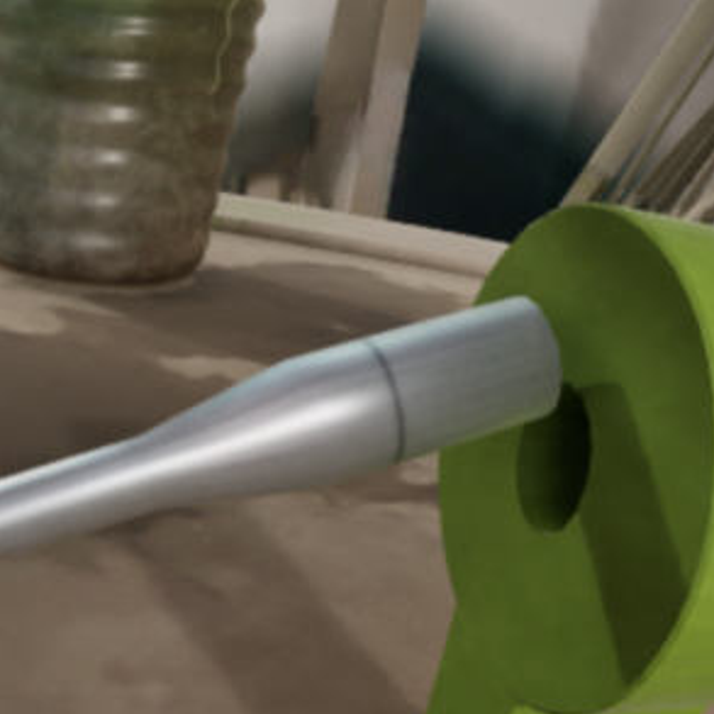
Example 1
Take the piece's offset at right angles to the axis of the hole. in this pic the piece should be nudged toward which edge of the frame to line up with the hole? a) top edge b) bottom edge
b
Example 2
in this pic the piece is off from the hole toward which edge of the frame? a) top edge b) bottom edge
a
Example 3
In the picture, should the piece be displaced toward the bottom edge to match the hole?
Yes
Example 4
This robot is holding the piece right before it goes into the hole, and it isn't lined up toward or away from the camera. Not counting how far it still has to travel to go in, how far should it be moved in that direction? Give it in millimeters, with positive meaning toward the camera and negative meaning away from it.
-2 mm
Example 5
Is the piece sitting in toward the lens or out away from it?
in
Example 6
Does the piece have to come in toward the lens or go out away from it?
out
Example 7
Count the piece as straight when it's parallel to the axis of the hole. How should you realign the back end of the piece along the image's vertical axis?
Tilt it up
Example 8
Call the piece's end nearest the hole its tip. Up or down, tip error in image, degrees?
Up 21°
